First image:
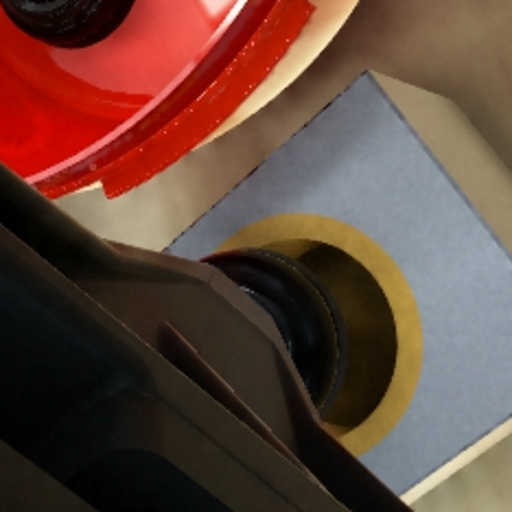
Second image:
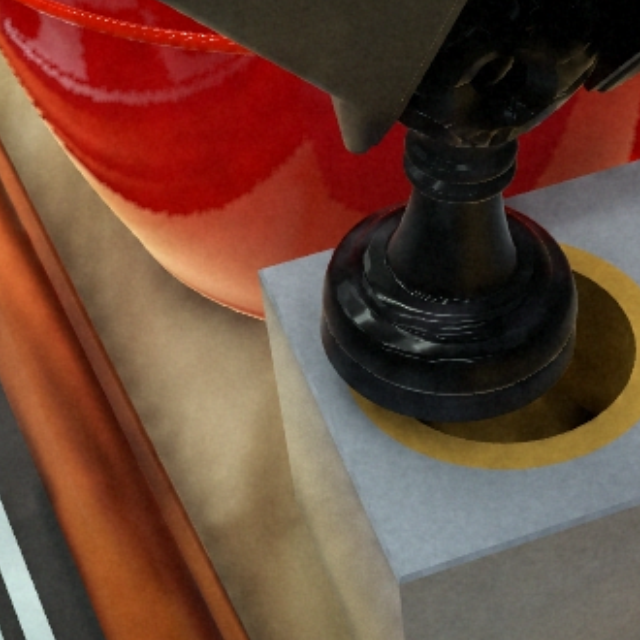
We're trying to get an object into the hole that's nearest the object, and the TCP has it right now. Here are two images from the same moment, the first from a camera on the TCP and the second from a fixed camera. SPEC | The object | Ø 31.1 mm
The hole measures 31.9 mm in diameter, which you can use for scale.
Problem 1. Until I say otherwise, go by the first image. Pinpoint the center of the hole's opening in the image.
(296, 342)
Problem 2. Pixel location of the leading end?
(251, 348)
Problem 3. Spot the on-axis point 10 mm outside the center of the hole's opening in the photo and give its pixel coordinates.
(272, 346)
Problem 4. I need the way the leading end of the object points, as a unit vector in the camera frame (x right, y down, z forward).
[0.39, -0.05, 0.92]
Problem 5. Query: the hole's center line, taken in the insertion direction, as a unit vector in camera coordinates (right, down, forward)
[0.47, -0.05, 0.88]
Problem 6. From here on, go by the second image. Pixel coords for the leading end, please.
(447, 327)
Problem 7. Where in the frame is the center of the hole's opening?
(503, 344)
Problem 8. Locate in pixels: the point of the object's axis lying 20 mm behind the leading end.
(454, 204)
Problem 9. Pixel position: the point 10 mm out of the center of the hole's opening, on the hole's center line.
(502, 284)
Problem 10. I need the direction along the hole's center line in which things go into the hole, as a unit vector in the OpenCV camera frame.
[0.09, 0.72, 0.68]
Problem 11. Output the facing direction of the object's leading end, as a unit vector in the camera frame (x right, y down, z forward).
[0.02, 0.71, 0.70]
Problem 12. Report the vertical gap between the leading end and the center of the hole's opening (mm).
2.1
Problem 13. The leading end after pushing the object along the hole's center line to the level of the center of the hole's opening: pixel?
(448, 339)
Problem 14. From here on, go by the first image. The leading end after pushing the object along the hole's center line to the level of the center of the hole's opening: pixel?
(256, 347)
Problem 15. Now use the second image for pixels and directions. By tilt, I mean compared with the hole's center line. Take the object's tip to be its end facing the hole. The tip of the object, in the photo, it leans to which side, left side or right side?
left
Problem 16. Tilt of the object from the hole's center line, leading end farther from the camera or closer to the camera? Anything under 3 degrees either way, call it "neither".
neither
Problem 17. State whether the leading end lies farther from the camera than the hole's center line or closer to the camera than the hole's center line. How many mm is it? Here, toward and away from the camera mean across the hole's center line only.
1.0 mm farther
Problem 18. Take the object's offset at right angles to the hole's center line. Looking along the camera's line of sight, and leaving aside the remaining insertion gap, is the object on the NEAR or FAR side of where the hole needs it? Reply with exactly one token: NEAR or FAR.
FAR
